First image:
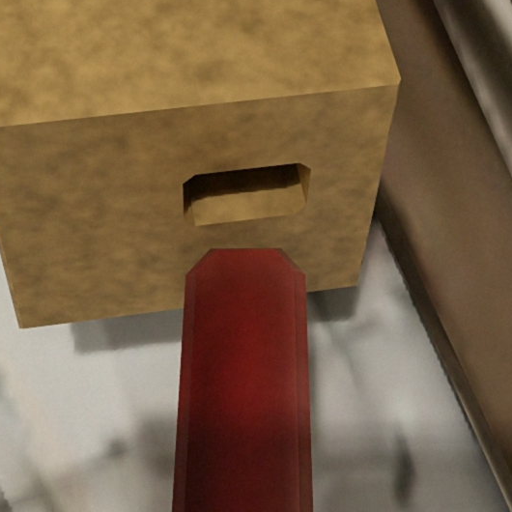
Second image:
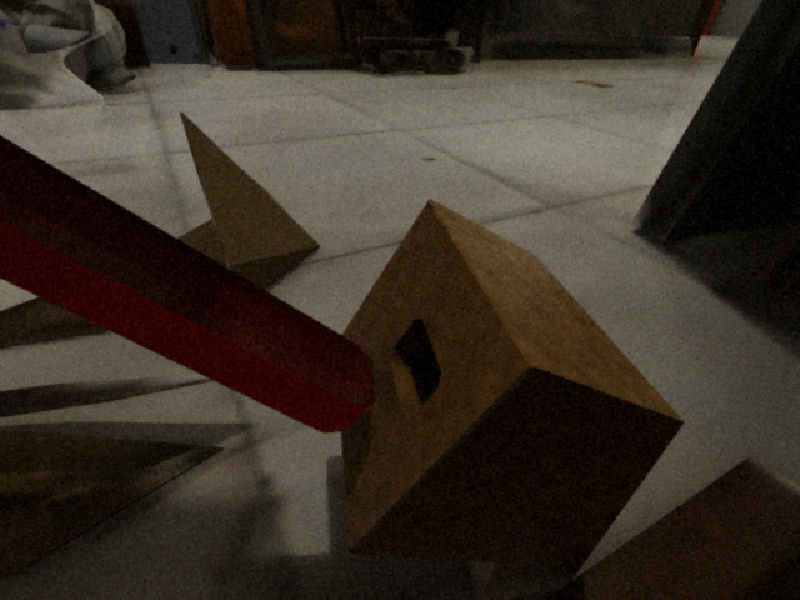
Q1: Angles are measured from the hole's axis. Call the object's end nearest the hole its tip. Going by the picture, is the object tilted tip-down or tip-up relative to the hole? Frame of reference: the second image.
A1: tip-down
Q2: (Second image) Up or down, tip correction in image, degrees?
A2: Up 13°
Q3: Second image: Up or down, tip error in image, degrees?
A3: Down 13°
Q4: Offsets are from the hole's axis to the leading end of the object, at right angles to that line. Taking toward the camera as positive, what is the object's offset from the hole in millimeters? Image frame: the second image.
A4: -9.6 mm
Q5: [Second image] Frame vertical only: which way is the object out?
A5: Toward the bottom
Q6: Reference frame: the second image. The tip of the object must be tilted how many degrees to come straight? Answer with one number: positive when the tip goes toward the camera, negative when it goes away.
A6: -3°
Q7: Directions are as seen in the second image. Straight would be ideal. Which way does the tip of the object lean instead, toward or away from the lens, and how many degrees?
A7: Toward the lens, 3°
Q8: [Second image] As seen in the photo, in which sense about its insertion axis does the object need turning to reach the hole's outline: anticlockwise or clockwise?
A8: clockwise
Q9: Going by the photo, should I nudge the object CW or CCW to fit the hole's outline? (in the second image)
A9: Nudge it 2° CW.
